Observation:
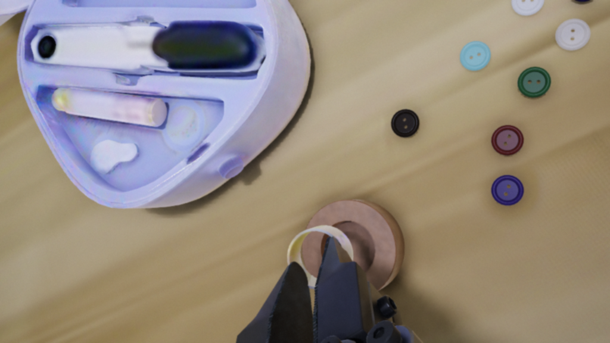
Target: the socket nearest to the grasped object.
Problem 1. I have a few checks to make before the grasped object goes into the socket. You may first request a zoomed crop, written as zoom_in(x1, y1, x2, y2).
zoom_in(270, 160, 400, 290)
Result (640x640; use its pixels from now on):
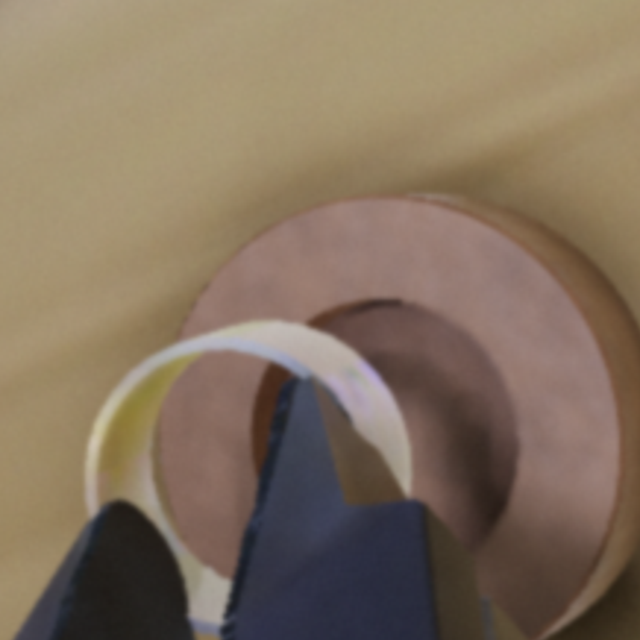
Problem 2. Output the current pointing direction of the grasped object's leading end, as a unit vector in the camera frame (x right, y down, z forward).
[0.32, 0.00, 0.95]
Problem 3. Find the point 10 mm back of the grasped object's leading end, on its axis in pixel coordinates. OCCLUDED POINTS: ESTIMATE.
(229, 485)
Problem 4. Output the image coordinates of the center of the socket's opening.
(382, 439)
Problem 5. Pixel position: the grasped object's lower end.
(273, 462)
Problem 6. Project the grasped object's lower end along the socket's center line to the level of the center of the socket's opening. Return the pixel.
(400, 429)
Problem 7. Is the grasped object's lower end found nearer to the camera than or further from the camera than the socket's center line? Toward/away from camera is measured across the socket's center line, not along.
Nearer
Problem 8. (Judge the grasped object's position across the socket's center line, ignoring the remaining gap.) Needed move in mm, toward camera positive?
-2 mm
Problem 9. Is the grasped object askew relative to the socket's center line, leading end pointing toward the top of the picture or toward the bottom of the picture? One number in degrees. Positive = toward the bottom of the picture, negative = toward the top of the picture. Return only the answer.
-4
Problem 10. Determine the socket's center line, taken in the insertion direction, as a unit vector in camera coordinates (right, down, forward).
[0.38, 0.05, 0.92]
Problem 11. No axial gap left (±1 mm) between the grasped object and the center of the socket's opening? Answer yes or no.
No
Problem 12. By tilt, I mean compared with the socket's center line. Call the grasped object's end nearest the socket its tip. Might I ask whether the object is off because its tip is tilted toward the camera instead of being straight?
No
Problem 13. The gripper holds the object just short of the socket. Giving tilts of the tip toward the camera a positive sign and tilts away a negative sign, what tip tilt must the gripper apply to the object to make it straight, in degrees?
+3°
